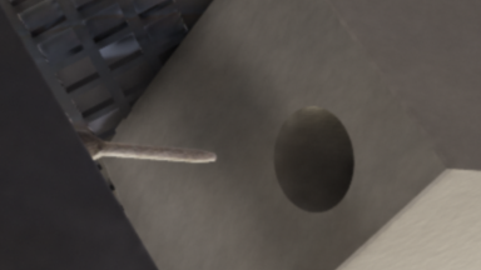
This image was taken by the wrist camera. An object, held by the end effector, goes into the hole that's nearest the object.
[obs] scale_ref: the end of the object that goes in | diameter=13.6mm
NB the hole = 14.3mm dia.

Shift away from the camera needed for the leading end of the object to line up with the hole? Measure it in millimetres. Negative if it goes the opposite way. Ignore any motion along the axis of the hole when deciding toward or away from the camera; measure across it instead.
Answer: 4.7

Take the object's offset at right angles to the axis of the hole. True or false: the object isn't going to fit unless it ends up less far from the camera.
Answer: False

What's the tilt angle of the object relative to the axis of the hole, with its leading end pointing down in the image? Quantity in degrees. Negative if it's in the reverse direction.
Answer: 1

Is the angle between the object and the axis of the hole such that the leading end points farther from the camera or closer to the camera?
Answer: farther

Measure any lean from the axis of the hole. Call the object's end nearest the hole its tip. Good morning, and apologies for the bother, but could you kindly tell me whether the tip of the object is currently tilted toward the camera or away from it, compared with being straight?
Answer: Away

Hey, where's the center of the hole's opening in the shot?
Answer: (312, 158)

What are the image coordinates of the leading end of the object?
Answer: (215, 157)

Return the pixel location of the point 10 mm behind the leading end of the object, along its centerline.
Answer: (155, 152)

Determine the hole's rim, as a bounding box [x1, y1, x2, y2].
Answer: [273, 106, 354, 212]

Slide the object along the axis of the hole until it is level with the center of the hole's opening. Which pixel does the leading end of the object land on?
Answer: (339, 165)

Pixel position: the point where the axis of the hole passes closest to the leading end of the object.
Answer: (190, 150)

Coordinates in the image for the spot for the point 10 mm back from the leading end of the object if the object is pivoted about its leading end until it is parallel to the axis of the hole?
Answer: (150, 153)

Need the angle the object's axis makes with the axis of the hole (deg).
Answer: 6
